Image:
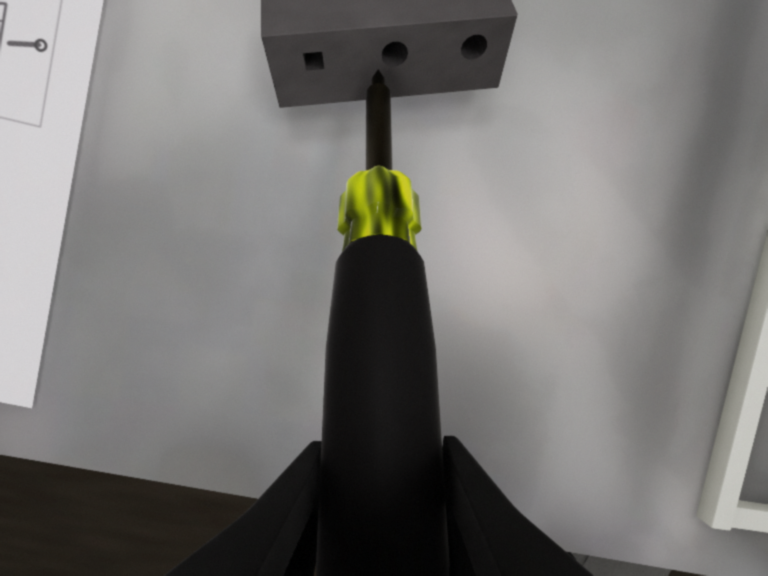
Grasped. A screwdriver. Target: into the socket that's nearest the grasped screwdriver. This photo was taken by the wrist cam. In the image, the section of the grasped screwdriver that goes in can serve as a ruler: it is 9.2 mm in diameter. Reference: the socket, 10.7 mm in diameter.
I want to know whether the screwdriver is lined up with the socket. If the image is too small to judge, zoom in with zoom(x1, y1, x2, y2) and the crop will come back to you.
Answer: zoom(330, 20, 440, 130)
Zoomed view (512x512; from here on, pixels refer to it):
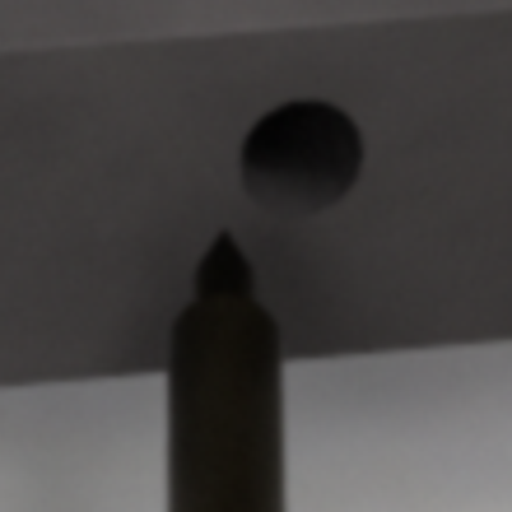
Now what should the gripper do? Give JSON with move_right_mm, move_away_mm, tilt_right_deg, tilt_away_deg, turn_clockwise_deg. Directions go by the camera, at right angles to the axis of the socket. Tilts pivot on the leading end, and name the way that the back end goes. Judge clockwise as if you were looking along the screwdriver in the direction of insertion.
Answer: {"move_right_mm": 7.5, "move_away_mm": -0.3, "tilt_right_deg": 6, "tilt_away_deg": 3, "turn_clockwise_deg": 0}
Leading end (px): (223, 227)
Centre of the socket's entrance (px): (301, 159)
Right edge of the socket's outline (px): (363, 143)
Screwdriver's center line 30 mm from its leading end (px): (226, 472)
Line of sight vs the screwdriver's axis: 34°
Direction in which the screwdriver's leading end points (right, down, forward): [-0.01, -0.87, 0.49]
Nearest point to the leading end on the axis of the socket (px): (310, 202)
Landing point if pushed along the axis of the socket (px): (215, 185)
